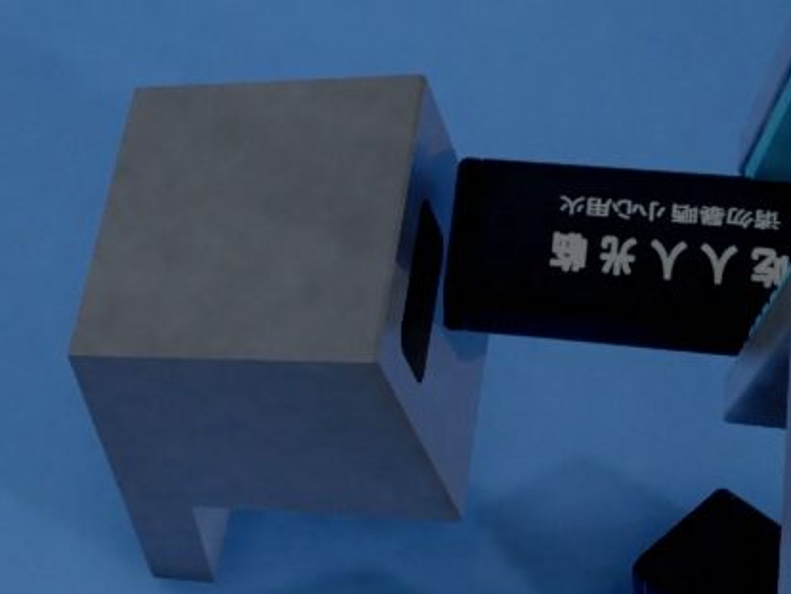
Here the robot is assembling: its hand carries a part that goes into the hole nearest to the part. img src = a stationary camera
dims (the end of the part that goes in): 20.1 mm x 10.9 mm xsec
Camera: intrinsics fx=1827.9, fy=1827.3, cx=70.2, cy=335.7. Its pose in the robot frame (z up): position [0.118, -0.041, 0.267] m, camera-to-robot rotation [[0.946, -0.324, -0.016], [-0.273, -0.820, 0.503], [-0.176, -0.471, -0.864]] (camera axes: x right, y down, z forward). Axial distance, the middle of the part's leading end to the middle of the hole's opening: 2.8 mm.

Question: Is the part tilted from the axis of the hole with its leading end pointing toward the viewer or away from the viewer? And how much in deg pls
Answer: 11 deg toward

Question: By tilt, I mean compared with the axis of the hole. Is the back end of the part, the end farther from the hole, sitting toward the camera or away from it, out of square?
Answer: Away from it

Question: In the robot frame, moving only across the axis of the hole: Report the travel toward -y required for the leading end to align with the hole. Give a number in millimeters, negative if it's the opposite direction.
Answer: 5.4

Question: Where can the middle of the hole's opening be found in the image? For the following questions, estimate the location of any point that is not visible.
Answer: (422, 291)

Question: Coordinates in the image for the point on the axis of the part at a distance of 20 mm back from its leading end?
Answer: (621, 256)

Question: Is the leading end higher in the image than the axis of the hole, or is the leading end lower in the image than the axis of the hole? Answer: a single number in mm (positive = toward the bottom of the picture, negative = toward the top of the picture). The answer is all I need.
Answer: -5.9

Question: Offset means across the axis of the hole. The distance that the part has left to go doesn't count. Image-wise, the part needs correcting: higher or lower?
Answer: Lower

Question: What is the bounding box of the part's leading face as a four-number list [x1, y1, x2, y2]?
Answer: [440, 148, 459, 336]

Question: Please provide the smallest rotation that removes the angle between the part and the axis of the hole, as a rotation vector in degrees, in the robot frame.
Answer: [-6, -11, -2]

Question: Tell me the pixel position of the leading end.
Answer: (450, 242)

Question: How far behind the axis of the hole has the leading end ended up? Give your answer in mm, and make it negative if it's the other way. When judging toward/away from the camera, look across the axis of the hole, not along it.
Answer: 1.8

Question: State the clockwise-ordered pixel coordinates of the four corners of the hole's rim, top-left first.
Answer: (424, 190), (445, 241), (421, 391), (398, 345)

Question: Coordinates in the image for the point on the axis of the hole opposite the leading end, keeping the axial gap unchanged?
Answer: (445, 291)

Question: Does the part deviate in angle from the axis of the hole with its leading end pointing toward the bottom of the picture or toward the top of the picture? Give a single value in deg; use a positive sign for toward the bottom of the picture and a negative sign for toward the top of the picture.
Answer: -5

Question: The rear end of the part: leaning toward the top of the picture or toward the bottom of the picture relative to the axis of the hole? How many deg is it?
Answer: 5 deg down

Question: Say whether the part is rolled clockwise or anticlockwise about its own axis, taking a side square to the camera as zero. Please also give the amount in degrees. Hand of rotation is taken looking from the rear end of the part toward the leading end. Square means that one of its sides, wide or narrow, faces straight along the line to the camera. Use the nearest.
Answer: 30 deg clockwise

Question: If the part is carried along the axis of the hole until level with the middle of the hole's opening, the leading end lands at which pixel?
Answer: (427, 242)

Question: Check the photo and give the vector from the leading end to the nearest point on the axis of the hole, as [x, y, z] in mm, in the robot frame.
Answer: [-2.7, -5.4, -1.4]

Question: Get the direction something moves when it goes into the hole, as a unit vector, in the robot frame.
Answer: [-0.85, 0.48, -0.22]

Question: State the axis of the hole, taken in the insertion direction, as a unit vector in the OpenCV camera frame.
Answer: [-0.90, -0.02, 0.44]

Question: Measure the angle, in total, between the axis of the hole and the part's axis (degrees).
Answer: 12
